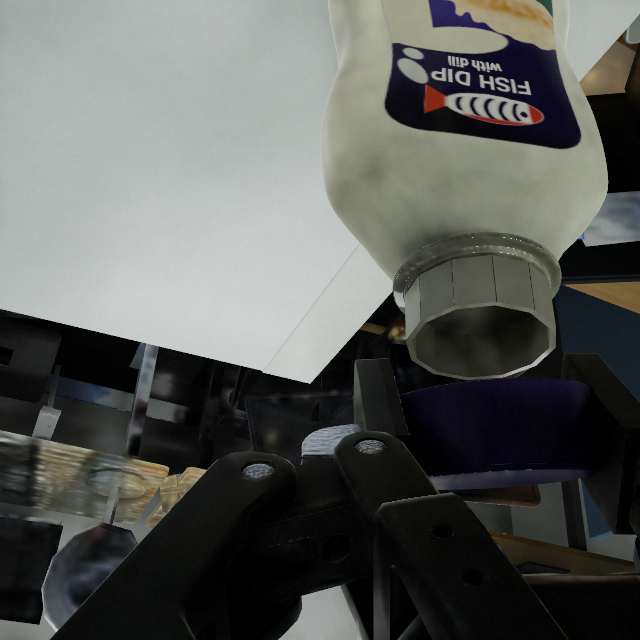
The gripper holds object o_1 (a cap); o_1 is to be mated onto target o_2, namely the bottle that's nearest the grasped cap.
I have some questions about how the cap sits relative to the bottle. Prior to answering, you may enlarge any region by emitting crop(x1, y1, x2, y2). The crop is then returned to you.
crop(250, 200, 640, 590)
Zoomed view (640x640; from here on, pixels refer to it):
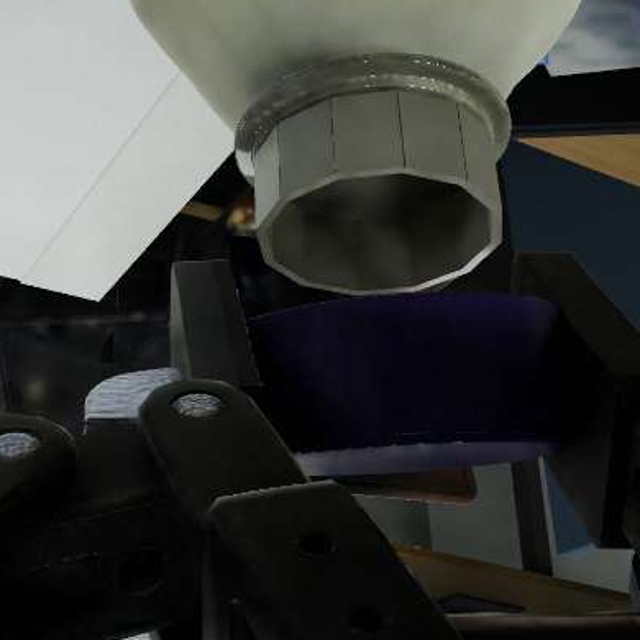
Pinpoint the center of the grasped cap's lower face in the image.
(385, 324)
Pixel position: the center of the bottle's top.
(379, 236)
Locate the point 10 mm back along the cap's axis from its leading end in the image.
(393, 404)
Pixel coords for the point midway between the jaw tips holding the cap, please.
(365, 319)
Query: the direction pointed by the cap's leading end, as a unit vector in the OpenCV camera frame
[-0.03, -0.96, 0.29]
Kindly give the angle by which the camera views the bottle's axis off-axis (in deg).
59
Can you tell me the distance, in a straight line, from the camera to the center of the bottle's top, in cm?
18.4 cm
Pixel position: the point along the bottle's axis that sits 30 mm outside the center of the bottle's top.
(395, 432)
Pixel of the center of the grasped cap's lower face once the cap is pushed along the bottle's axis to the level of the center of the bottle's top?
(373, 182)
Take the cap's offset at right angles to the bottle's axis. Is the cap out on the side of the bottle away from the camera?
No
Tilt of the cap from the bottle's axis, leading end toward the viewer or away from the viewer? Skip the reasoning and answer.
Toward
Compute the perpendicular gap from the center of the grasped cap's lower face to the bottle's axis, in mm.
14
